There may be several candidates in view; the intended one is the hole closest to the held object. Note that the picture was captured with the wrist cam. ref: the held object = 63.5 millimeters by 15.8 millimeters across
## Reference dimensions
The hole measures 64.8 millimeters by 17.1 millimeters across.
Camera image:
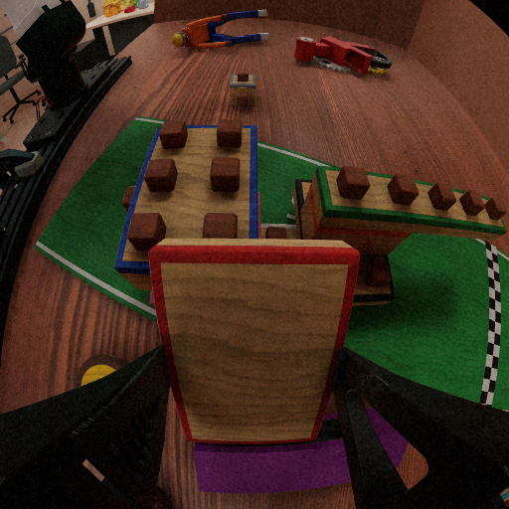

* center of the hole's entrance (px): (286, 434)
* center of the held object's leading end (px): (251, 432)
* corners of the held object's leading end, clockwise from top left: (190, 418), (311, 417), (316, 440), (185, 441)
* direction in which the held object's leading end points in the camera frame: [-0.02, 0.96, 0.28]
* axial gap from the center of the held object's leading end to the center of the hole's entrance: 4.0 mm
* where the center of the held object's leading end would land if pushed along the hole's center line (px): (251, 438)

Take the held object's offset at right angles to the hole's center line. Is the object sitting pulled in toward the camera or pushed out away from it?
Pulled in toward the camera, 4.8 mm.

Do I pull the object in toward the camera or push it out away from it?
Push it out away from the camera, 4.8 mm.

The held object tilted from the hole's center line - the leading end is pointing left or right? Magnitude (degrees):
1 degree left

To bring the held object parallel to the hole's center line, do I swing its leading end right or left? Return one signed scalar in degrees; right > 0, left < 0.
1

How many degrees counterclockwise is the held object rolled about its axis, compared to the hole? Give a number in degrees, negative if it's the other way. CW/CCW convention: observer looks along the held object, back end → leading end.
-1

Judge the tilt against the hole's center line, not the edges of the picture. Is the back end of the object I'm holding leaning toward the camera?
Yes.

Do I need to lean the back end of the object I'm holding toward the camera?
No.
